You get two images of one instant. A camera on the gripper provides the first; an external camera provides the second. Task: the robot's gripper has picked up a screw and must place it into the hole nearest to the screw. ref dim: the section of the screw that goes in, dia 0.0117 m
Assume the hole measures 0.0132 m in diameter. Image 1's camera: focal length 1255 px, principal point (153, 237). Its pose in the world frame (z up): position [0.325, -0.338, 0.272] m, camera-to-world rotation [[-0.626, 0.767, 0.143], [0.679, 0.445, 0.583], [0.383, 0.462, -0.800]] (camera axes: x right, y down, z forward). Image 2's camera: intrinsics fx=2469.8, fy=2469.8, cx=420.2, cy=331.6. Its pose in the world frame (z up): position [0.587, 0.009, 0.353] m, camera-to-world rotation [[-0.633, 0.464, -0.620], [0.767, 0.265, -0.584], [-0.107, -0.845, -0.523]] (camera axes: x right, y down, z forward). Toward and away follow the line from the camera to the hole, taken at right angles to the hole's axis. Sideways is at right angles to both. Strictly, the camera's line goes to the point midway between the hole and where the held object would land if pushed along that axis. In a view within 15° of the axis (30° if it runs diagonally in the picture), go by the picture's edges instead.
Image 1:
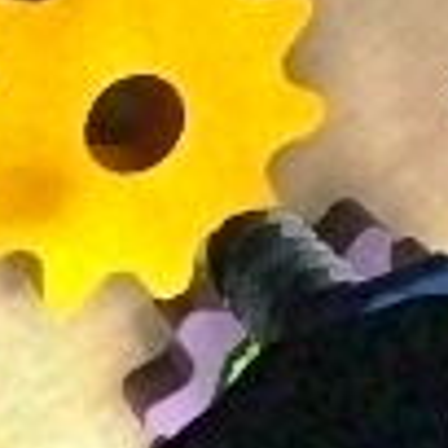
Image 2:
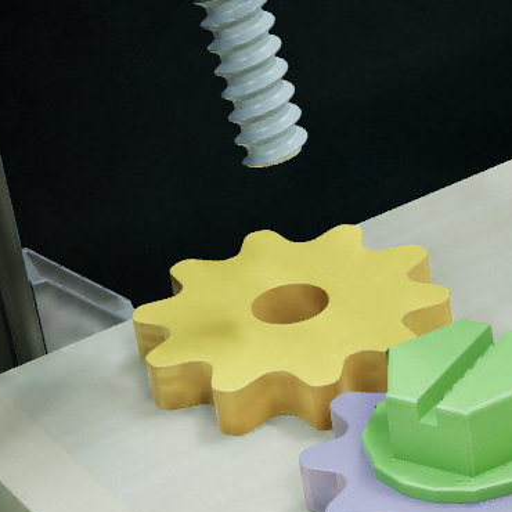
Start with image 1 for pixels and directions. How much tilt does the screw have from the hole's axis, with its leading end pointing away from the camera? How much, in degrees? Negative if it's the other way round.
12
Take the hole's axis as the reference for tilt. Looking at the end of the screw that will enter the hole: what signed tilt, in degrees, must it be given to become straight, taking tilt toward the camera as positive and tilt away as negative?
12°
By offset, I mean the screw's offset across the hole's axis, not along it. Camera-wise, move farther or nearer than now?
Nearer
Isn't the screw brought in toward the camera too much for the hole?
No
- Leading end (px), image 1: (251, 255)
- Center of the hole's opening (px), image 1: (135, 125)
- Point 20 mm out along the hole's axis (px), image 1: (202, 195)
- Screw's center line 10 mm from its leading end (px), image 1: (283, 291)
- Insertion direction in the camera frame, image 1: [-0.38, -0.46, 0.80]
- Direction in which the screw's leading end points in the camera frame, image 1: [-0.25, -0.35, 0.90]
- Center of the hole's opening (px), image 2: (289, 302)
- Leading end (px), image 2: (275, 157)
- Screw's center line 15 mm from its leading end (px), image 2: (250, 72)
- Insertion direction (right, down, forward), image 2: [0.11, 0.85, 0.52]
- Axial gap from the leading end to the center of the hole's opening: 0.0293 m
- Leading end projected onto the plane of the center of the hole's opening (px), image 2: (299, 310)
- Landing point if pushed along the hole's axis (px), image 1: (147, 145)
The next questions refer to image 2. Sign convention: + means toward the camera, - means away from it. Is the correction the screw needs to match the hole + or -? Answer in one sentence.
The correction is -.
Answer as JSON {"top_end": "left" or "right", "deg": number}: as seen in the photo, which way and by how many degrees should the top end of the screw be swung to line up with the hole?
{"top_end": "right", "deg": 7}
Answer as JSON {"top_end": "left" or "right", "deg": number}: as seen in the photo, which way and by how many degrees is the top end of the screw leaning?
{"top_end": "left", "deg": 7}
